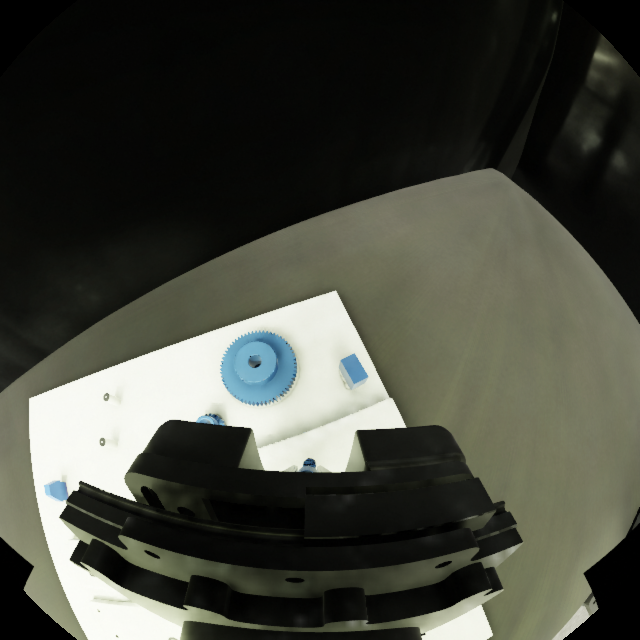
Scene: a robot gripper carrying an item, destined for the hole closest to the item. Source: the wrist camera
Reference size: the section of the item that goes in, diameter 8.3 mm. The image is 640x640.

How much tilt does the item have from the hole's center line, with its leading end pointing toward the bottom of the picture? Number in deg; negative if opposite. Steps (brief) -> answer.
Leading end at (309, 464)
10 mm back along its center line: (308, 469)
If it were straight, that would be at (309, 464)
The difference has a component of 4.9 px toward the bottom of the picture
At about 1.54 px/mm, that's 4.9 / 1.54 = 3.2 mm
Its rear end leans asin(3.2 / 10) = 19° that way, so its leading end points toward the top of the picture
Answer: -19

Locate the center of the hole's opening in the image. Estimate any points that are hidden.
(309, 464)

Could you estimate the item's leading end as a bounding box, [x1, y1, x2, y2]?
[303, 458, 315, 469]

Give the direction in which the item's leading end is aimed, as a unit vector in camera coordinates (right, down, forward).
[0.01, 0.18, 0.98]

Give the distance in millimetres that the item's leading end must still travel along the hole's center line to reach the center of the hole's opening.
Unclear from nearly end-on: probably 8 to 29 mm. A look from the side would settle it.

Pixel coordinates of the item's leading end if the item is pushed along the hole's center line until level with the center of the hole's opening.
(309, 464)
